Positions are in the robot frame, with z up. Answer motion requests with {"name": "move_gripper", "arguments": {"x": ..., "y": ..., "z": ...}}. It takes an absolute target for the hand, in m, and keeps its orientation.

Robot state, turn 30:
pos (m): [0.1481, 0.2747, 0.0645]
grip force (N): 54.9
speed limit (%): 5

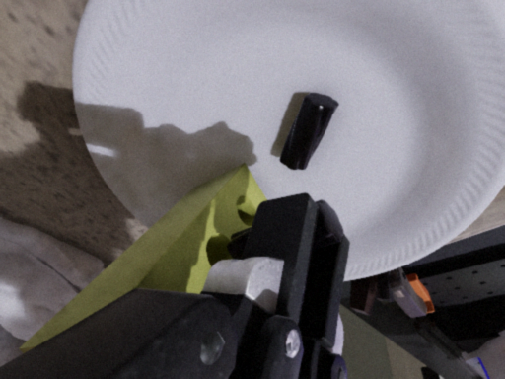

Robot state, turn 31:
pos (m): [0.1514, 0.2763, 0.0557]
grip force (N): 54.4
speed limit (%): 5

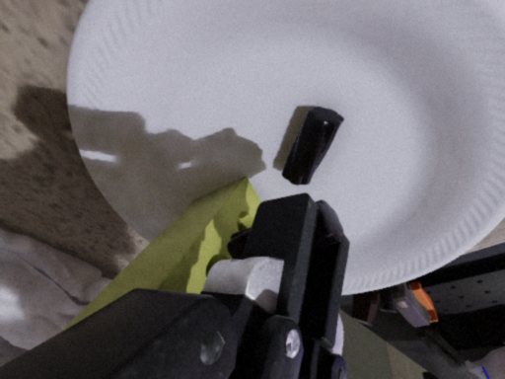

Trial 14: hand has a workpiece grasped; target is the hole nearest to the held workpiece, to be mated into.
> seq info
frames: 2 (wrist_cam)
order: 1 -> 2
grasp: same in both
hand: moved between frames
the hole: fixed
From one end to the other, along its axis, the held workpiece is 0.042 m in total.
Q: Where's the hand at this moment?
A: [0.1514, 0.2763, 0.0557]
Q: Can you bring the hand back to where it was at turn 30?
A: {"name": "move_gripper", "arguments": {"x": 0.1481, "y": 0.2747, "z": 0.0645}}
